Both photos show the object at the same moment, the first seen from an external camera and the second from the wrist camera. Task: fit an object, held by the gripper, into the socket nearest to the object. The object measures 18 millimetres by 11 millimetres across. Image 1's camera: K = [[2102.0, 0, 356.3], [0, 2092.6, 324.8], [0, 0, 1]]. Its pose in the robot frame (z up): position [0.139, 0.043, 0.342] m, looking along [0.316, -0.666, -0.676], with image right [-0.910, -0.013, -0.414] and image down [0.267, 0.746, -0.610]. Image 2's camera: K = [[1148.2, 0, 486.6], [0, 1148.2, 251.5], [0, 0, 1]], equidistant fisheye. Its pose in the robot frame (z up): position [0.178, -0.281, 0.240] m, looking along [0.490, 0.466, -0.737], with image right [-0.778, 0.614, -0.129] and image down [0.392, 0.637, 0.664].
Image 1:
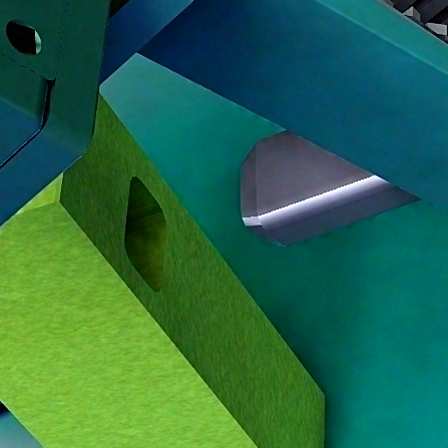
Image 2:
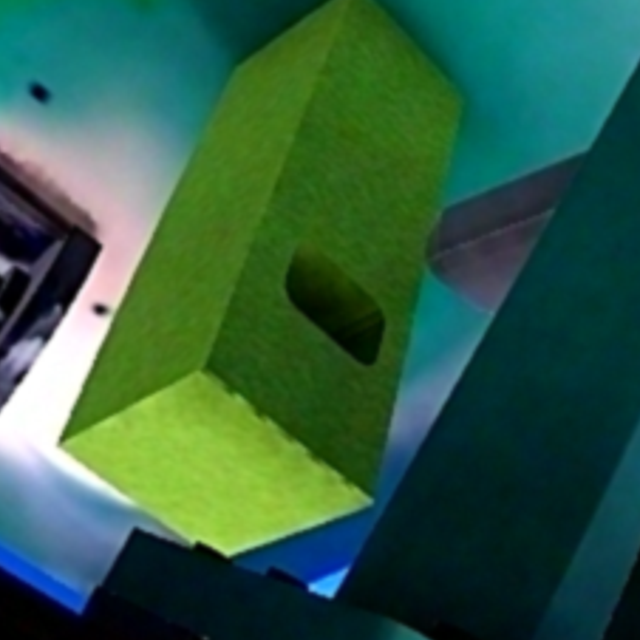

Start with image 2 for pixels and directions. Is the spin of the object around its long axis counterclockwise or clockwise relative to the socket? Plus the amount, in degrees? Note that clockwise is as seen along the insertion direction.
10° counterclockwise

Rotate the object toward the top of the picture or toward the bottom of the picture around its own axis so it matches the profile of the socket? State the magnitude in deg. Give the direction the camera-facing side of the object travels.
10° up
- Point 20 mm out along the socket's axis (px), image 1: [249, 201]

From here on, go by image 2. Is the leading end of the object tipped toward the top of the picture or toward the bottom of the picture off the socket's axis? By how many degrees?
5° up

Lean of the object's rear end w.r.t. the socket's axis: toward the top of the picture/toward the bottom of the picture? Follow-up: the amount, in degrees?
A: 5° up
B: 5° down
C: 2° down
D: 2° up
B
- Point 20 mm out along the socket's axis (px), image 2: [437, 251]
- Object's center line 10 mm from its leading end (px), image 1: [304, 182]
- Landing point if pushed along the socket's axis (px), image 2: [345, 325]

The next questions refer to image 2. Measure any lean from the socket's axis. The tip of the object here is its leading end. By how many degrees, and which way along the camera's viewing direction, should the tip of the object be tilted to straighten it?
3° toward the camera
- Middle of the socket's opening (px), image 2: [336, 303]
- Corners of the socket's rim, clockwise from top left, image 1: [131, 168], [167, 215], [160, 300], [122, 253]
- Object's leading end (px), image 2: [458, 269]
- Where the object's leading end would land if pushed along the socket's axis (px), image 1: [138, 237]
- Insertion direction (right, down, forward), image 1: [-0.91, 0.27, 0.32]
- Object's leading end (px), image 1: [253, 200]
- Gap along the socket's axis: 22.0 mm
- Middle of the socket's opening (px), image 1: [146, 234]
